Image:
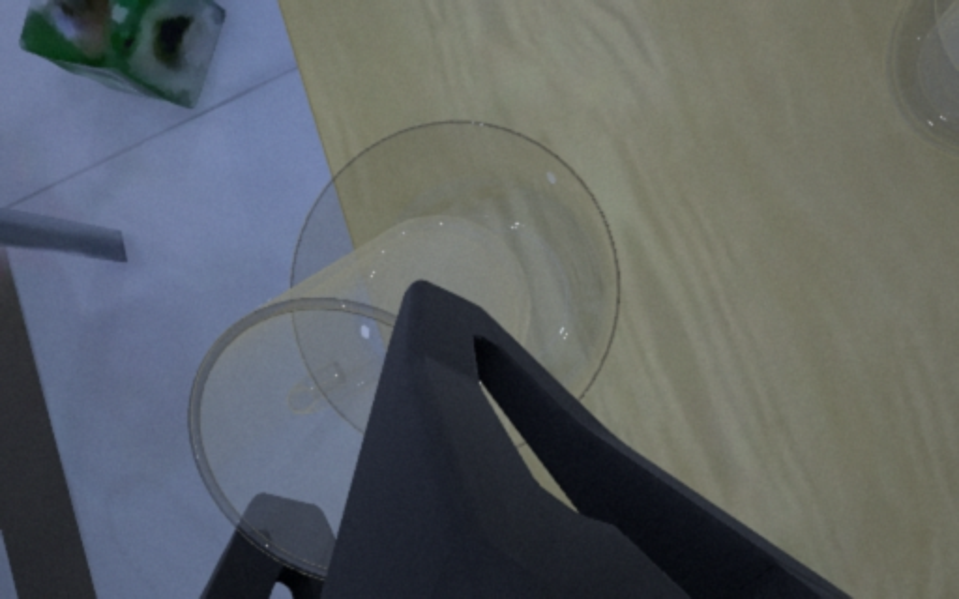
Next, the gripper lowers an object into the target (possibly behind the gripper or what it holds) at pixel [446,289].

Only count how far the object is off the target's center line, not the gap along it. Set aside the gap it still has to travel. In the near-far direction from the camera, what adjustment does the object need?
Move it farther from the camera.

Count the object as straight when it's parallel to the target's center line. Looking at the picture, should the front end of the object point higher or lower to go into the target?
lower

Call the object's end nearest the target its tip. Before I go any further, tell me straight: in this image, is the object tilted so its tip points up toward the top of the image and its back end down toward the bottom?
Yes

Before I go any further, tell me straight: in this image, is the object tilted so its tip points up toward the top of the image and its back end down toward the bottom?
Yes

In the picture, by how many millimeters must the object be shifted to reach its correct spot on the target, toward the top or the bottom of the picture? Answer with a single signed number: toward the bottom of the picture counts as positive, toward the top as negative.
-3.0 mm

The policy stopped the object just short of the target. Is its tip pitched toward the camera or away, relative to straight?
Its tip is pitched away from the camera.

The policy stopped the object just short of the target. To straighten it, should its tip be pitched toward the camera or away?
Its tip should be pitched toward the camera.

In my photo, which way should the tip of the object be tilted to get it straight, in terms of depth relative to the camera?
Toward the camera
